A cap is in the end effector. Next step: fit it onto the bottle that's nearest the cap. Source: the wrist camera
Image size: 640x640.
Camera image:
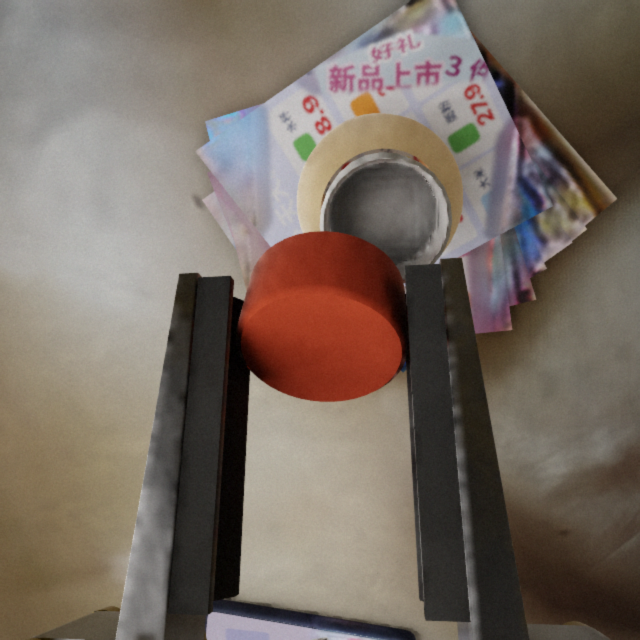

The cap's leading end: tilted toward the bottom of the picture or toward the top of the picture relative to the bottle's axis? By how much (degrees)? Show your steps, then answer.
Leading end at (326, 295)
20 mm back along its center line: (320, 353)
If it were straight, that would be at (321, 323)
The difference has a component of 33.4 px toward the bottom of the picture
At about 4.09 px/mm, that's 33.4 / 4.09 = 8.2 mm
Its rear end leans asin(8.2 / 20) = 24° that way, so its leading end points toward the top of the picture
=> up, 24°
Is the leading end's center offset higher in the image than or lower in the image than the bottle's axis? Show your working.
Leading end at (326, 295), bottle at (385, 223)
Gap along the axis ≈ 14.7 mm
Pushed straight on, it lands at (329, 280)
Its miss has a component of 57.3 px toward the bottom of the picture
Scale that way ≈ 3.52 px/mm
Offset = 57.3 / 3.52 = 16.3 mm
=> lower
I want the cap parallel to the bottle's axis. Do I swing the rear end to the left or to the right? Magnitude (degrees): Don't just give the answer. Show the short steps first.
Leading end at (326, 295)
20 mm back along its center line: (320, 353)
If it were straight, that would be at (321, 323)
The difference has a component of 1.4 px to the left
At about 4.42 px/mm, that's 1.4 / 4.42 = 0.3 mm
Its rear end leans asin(0.3 / 20) = 1° that way, so its leading end points to the right
=> right, 1°
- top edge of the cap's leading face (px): (324, 231)
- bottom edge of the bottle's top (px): (382, 287)
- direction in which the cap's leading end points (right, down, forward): [0.08, -0.70, 0.71]
